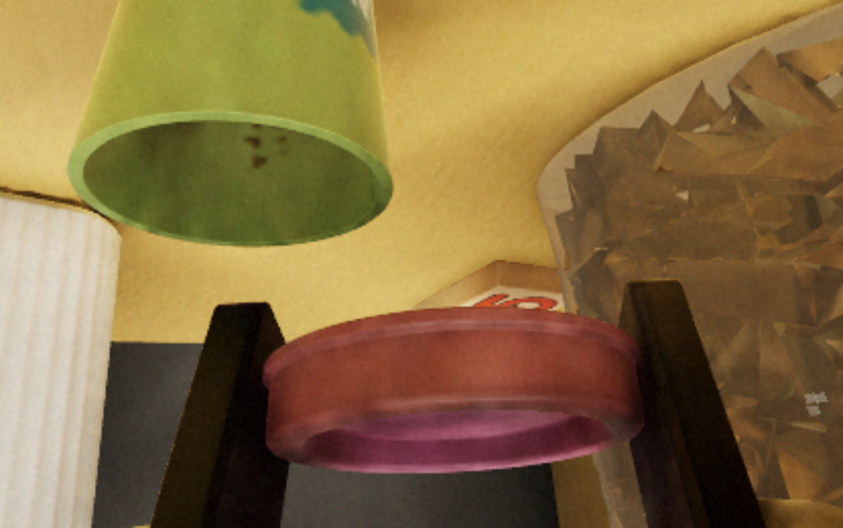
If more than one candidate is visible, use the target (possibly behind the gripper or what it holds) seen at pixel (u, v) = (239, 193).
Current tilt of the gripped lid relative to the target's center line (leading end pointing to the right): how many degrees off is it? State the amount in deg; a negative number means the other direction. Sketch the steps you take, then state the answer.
Leading end at (452, 370)
10 mm back along its center line: (456, 450)
If it were straight, that would be at (457, 451)
The difference has a component of 1.9 px to the left
At about 7.82 px/mm, that's 1.9 / 7.82 = 0.2 mm
Its tail end leans asin(0.2 / 10) = 1° that way, so its leading end points to the right
Answer: +1
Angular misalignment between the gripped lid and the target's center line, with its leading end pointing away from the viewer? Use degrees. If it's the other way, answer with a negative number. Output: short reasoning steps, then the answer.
If it were straight, the gripped lid would be seen about 80° from end-on
It's seen about 75° from end-on
Its tail end leans 80 - 75 = 5° toward the viewer, so its leading end points away from the viewer
Answer: +5
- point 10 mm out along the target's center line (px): (234, 258)
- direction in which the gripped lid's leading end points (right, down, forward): [-0.05, -0.85, 0.52]
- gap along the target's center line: 26.5 mm
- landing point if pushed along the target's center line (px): (441, 190)
